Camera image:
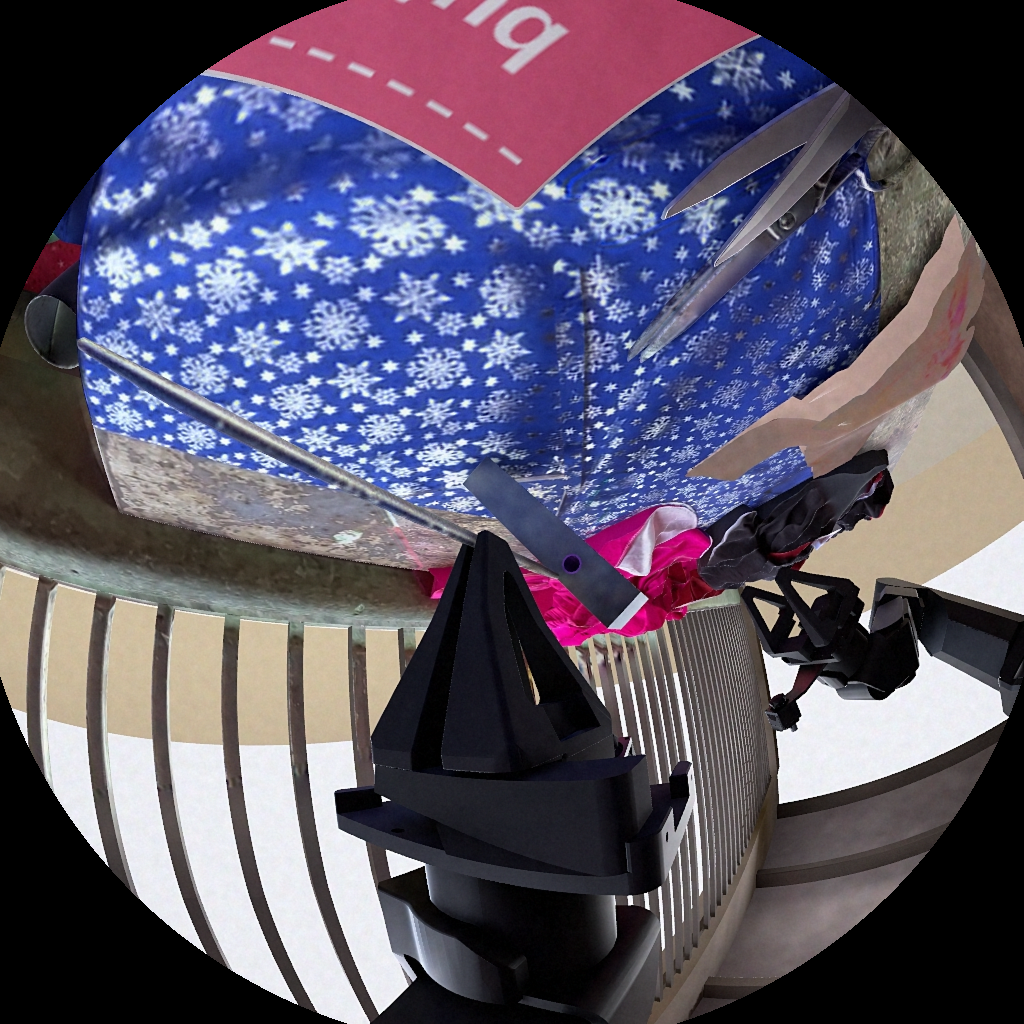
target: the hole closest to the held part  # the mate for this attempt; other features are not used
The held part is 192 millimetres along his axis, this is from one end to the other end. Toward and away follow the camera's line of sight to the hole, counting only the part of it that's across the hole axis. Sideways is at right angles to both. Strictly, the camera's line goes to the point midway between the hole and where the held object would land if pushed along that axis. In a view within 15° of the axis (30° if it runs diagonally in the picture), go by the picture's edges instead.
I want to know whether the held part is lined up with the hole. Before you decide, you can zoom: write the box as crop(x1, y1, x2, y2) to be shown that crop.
crop(500, 530, 600, 630)
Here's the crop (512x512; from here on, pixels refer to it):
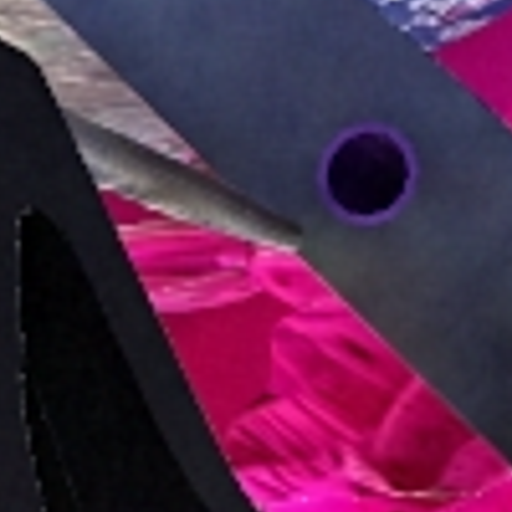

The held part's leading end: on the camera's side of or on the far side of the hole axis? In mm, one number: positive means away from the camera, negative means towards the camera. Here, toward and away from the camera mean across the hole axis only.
3.2

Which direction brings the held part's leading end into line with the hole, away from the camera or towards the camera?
Towards

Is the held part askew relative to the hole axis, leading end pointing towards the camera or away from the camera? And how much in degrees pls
6 degrees towards

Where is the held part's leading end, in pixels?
(295, 238)

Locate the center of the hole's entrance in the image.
(367, 173)

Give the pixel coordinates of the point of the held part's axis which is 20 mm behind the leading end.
(195, 196)

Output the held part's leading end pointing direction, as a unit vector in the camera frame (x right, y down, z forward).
[0.53, 0.33, 0.78]

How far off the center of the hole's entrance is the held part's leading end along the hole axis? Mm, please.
0.2 mm

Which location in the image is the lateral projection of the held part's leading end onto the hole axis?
(366, 173)

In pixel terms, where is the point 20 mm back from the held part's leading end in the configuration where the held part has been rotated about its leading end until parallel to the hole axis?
(218, 203)

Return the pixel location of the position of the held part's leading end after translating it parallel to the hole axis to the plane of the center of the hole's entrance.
(295, 239)
